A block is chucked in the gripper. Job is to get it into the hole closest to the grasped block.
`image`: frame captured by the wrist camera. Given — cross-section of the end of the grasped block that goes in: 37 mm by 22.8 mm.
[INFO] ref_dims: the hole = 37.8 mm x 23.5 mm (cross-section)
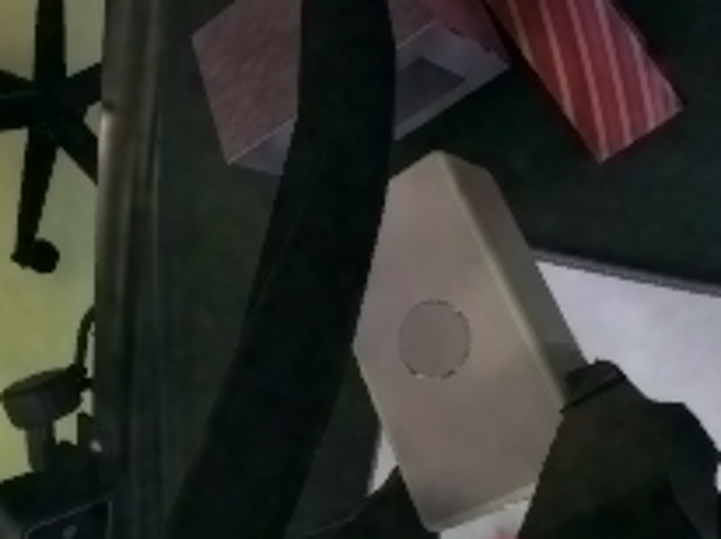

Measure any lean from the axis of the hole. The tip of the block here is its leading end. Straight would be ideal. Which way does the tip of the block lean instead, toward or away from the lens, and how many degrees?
Away from the lens, 4°

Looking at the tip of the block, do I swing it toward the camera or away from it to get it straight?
Toward

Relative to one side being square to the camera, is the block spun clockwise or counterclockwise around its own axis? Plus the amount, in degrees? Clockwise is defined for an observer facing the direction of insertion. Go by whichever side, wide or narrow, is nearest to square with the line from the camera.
Counterclockwise, 25°
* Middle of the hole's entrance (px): (377,111)
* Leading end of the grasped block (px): (399,197)
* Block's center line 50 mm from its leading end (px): (487,404)
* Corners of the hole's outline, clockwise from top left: (285,142), (416,54), (467,80), (345,159)
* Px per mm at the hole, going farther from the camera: 1.9
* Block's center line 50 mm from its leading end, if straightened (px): (487,406)
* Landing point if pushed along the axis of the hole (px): (368,120)
